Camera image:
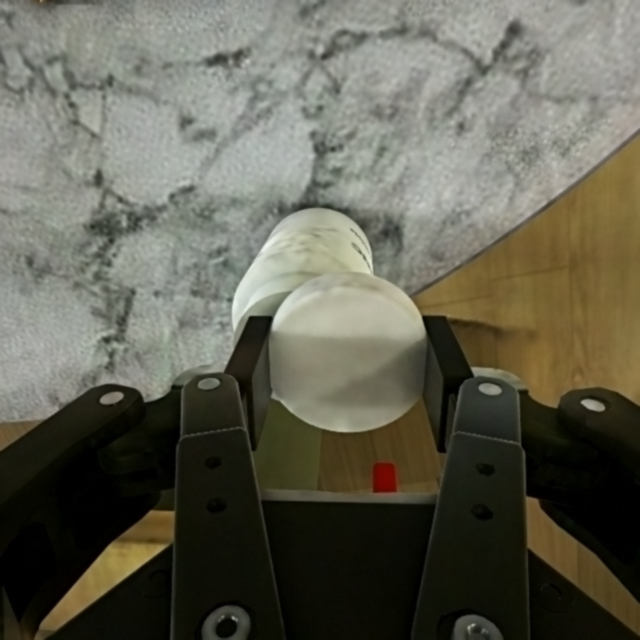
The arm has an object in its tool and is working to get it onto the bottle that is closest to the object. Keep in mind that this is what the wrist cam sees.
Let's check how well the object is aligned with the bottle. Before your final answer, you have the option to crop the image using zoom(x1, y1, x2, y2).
zoom(110, 130, 500, 520)
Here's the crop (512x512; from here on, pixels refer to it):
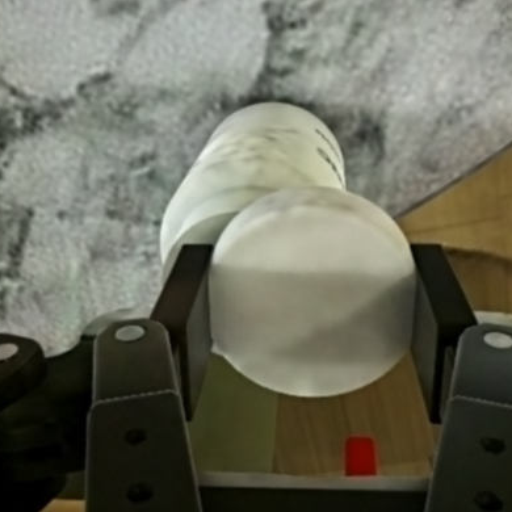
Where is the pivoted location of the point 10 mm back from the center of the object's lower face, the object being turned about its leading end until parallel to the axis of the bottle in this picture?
(310, 303)
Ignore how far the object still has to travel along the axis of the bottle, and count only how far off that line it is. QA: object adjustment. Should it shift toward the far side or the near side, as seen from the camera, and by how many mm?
Far side, 7.1 mm
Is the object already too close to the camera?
Yes
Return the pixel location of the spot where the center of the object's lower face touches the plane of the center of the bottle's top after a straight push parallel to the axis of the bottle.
(312, 272)
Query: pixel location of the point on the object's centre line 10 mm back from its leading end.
(311, 303)
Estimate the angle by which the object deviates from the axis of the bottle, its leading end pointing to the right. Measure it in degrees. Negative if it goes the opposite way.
0
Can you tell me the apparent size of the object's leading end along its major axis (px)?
205 px
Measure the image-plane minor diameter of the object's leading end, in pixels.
181 px
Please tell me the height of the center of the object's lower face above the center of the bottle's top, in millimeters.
4.6 mm
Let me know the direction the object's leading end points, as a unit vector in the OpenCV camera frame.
[0.06, -0.42, 0.91]
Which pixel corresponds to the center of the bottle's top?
(245, 289)
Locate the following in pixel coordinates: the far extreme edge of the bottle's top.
(236, 360)
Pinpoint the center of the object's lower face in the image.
(311, 281)
